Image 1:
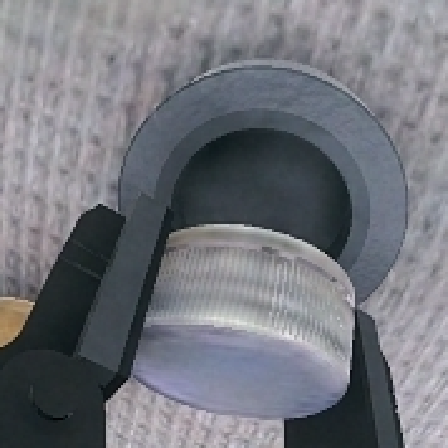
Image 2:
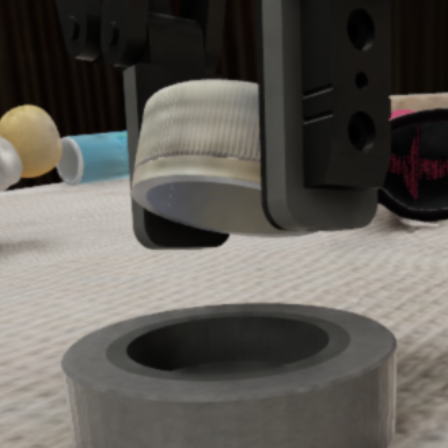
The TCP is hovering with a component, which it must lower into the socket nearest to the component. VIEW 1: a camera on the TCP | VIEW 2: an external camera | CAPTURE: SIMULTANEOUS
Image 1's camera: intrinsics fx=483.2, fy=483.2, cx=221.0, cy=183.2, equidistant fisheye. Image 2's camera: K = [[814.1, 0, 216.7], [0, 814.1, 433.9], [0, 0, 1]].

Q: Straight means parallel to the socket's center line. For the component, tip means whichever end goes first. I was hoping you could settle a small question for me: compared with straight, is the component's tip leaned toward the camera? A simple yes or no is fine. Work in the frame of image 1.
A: Yes
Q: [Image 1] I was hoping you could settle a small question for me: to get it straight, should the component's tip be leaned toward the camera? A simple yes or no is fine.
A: No
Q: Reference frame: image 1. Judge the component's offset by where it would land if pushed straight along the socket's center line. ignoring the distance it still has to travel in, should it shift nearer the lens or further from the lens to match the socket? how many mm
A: nearer the lens, 4.2 mm
